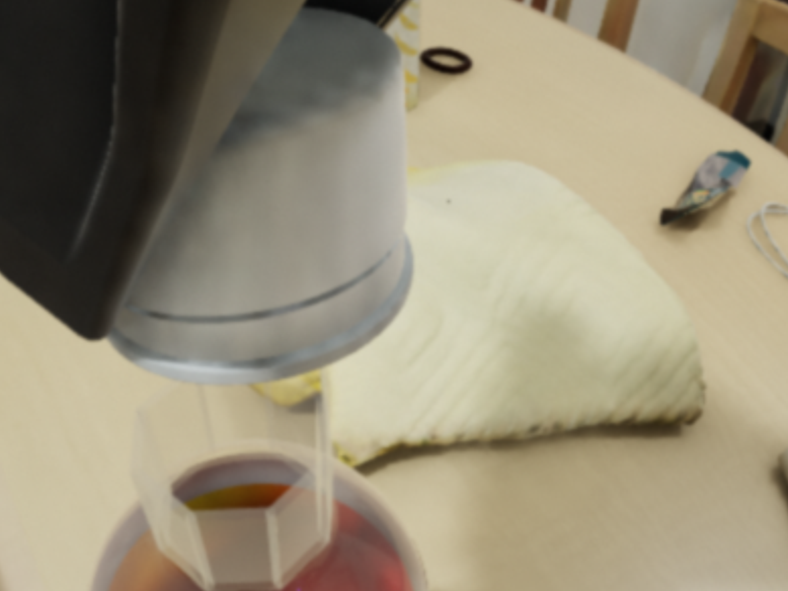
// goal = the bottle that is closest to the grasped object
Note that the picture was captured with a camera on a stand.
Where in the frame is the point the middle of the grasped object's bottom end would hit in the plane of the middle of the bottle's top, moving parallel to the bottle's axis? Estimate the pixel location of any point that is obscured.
(266, 410)

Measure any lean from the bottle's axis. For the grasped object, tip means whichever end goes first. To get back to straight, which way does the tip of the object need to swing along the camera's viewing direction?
Away from the camera

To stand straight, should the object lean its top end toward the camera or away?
toward

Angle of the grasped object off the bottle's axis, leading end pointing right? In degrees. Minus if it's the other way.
3

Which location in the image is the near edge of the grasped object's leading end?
(271, 384)

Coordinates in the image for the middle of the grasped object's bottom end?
(251, 273)

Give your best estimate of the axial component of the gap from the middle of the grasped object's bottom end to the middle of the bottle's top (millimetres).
21.9

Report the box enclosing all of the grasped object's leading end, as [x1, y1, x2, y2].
[97, 192, 412, 388]

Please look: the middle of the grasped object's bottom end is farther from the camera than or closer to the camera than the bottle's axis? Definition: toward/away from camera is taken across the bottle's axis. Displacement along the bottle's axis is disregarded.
Farther

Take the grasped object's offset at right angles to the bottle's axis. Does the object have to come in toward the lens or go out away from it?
in

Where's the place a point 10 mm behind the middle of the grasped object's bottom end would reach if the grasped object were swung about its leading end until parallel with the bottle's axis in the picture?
(242, 190)

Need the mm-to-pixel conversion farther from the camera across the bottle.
6.5

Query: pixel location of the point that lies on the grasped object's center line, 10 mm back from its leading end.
(235, 188)

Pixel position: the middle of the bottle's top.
(229, 432)

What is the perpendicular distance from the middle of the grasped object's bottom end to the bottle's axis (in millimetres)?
5.6
